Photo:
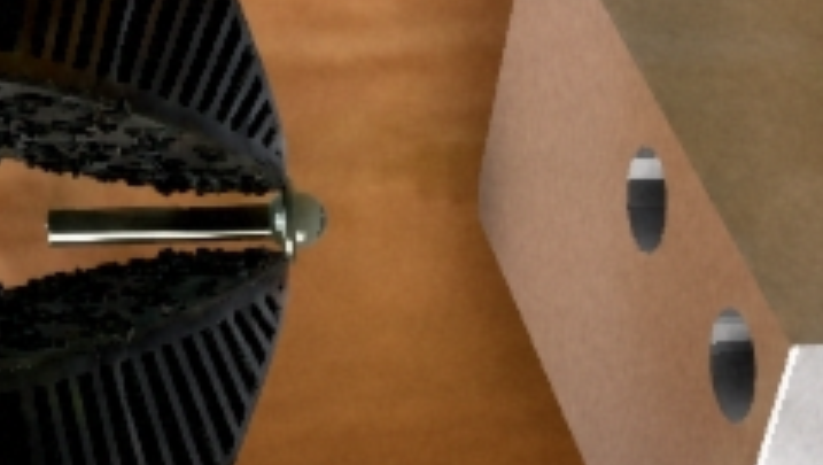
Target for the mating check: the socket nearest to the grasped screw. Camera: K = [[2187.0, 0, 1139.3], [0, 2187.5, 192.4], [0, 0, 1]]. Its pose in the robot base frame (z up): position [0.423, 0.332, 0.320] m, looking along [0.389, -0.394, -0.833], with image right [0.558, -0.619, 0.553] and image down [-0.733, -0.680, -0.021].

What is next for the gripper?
Tilt the grasped screw's tail end 12° nearer to the camera, pivoting on its leading end. Move the grasped screw 7.4 mm further from the camera. Then guide it straight in.
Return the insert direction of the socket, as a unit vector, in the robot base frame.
[0.70, -0.71, 0.00]
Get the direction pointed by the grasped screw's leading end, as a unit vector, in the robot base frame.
[0.69, -0.70, 0.21]
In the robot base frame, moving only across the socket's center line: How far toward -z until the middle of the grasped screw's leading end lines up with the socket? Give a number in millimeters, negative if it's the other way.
+7.4
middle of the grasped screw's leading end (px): (327, 218)
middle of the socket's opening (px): (646, 200)
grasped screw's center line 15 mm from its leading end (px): (145, 225)
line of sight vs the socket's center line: 69°
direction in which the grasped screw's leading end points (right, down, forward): [0.93, -0.03, 0.37]
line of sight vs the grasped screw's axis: 89°
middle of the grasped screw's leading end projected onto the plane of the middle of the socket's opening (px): (674, 207)
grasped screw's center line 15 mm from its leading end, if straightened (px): (147, 224)
